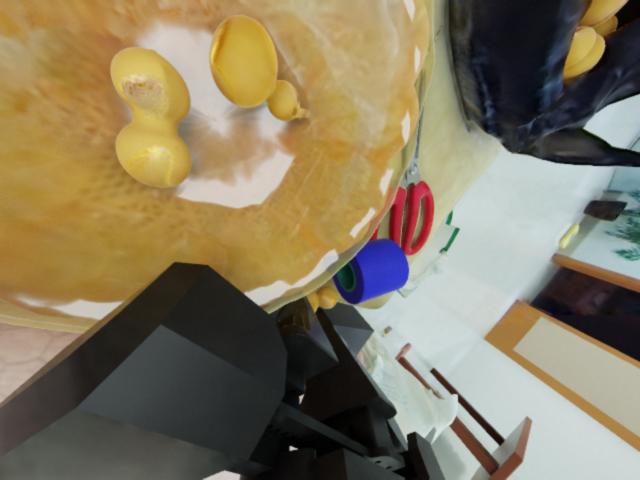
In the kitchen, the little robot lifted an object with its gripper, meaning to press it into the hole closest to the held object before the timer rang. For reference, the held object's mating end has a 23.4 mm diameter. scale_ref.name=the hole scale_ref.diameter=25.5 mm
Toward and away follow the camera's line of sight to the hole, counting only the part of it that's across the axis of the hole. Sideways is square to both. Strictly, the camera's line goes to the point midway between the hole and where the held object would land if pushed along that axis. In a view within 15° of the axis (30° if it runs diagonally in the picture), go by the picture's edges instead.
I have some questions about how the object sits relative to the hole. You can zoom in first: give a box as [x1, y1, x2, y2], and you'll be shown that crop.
[270, 210, 390, 330]
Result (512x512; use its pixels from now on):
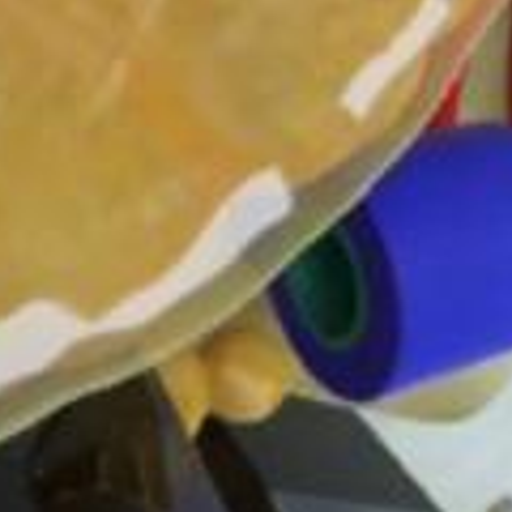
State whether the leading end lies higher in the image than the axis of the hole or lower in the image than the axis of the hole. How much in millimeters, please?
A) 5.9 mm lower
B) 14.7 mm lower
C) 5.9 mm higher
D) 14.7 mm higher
B
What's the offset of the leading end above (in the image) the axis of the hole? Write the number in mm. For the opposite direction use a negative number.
-14.7
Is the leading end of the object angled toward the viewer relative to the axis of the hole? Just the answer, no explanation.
yes
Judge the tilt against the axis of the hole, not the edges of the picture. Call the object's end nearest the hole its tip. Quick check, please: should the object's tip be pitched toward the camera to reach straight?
No
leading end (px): [292, 362]
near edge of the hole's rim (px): [352, 265]
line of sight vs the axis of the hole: 60 degrees
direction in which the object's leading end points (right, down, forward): [0.98, -0.14, 0.15]
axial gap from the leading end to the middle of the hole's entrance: 10.2 mm
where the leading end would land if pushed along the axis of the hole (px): [334, 349]
